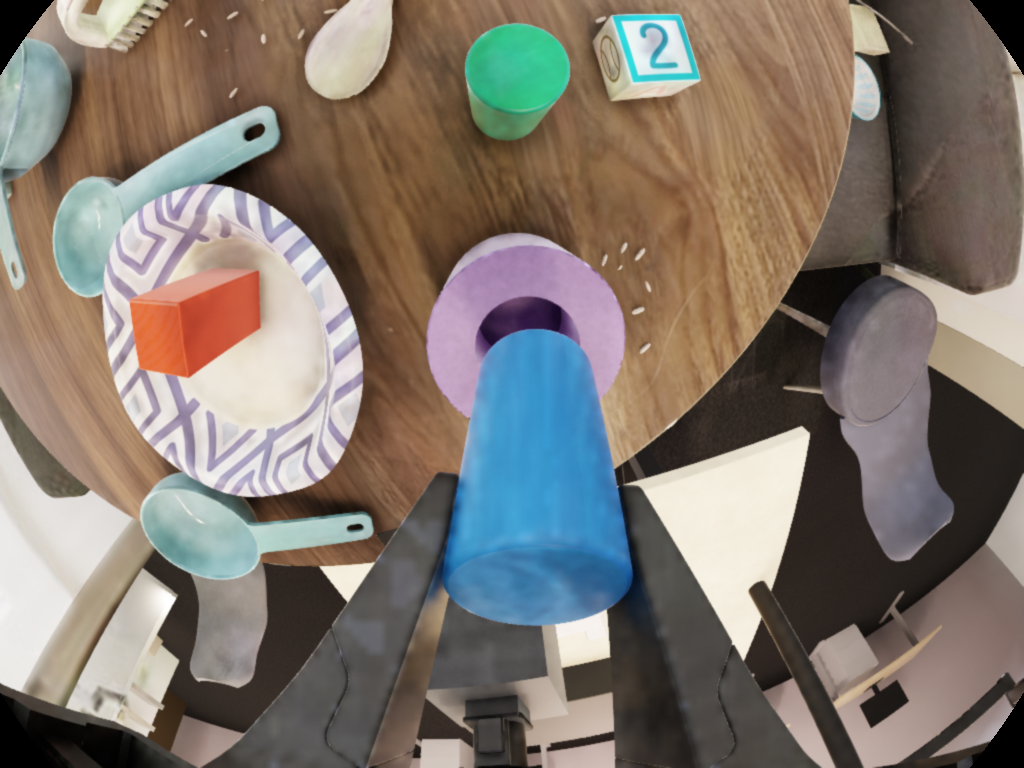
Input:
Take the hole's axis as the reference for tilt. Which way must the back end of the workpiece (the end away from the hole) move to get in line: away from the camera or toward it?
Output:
Toward it

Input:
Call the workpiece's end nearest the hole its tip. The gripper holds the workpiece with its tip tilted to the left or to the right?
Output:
The tip is tilted to the right.

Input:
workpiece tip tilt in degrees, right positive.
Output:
7.0
